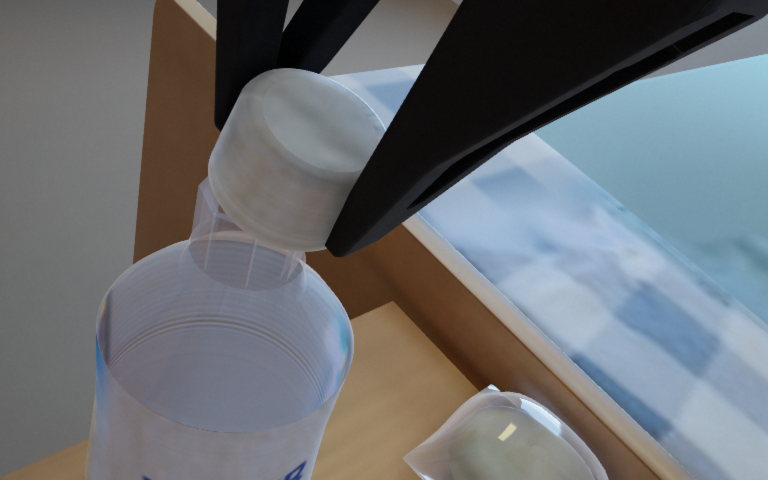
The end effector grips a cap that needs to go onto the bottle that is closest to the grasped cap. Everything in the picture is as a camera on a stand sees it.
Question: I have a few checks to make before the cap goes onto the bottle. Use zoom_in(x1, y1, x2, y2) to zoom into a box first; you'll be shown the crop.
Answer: zoom_in(120, 20, 430, 330)
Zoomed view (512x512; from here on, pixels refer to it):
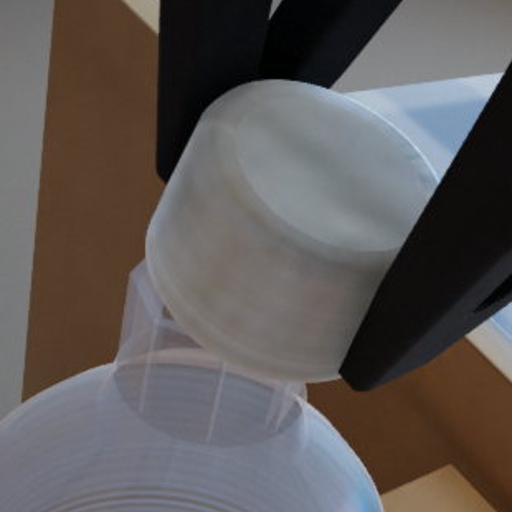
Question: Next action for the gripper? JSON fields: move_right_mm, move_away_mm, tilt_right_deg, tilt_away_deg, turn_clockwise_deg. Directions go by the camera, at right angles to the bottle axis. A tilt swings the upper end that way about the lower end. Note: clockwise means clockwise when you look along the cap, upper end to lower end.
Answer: {"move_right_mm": -4.3, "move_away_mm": 9.4, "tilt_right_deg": -12, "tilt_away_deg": 9, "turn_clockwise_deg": 0}
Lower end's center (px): (266, 287)
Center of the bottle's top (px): (229, 289)
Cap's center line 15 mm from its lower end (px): (317, 199)
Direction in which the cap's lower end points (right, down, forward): [-0.46, 0.57, 0.68]
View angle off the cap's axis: 46 degrees
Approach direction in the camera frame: [-0.28, 0.74, 0.61]
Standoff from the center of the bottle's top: 8.5 mm
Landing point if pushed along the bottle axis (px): (253, 343)
